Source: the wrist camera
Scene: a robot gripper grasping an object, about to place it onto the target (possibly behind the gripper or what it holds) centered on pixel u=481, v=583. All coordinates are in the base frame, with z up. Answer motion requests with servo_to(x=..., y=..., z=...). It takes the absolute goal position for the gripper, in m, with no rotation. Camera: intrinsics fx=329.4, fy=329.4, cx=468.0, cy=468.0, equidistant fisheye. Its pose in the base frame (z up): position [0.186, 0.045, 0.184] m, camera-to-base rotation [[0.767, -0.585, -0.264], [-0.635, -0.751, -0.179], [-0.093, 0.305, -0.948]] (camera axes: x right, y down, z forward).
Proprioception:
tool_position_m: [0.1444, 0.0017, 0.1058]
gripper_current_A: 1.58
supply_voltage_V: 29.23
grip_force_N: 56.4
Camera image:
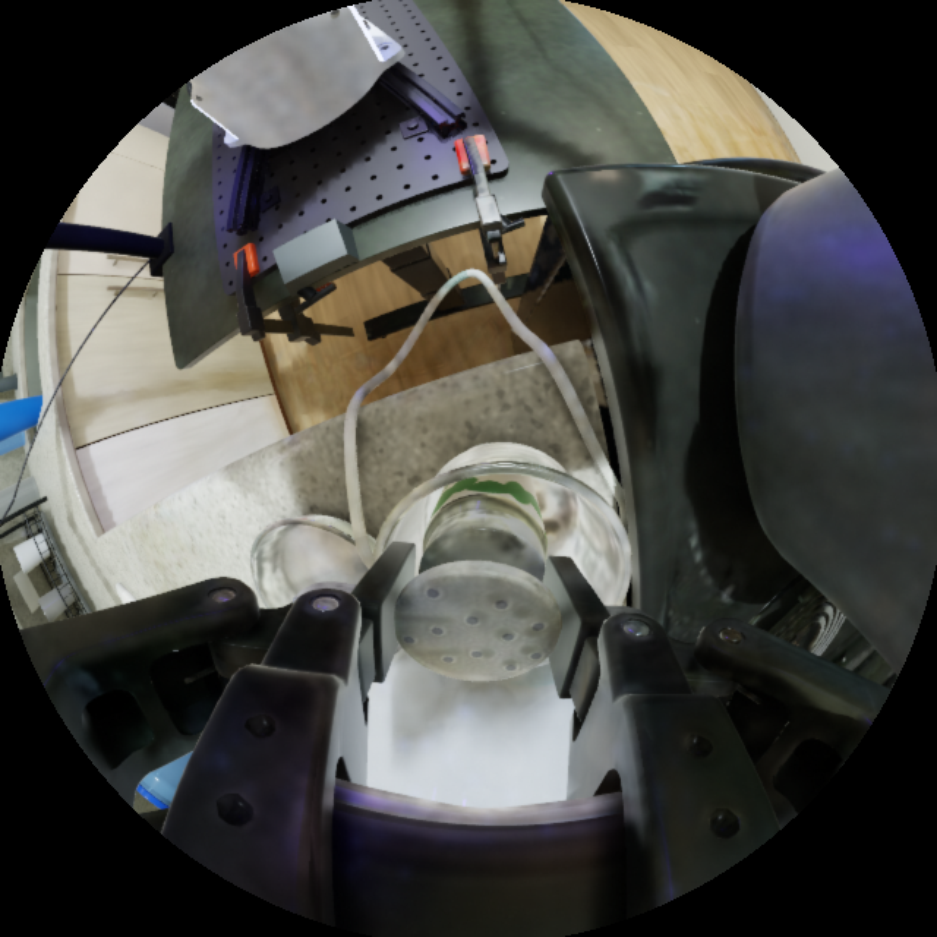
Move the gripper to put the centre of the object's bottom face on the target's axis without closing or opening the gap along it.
servo_to(x=0.1390, y=-0.0043, z=0.1058)
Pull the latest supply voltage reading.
29.23 V
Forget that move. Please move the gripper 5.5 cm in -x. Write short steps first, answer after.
Now at [0.1444, 0.0017, 0.1058]
Move by [-0.0550, 0.0000, 0.0000]
x: 0.1444 - 0.0550 = 0.0894
y: 0.0017 + 0.0000 = 0.0017
z: 0.1058 + 0.0000 = 0.1058
=> servo_to(x=0.0894, y=0.0017, z=0.1058)
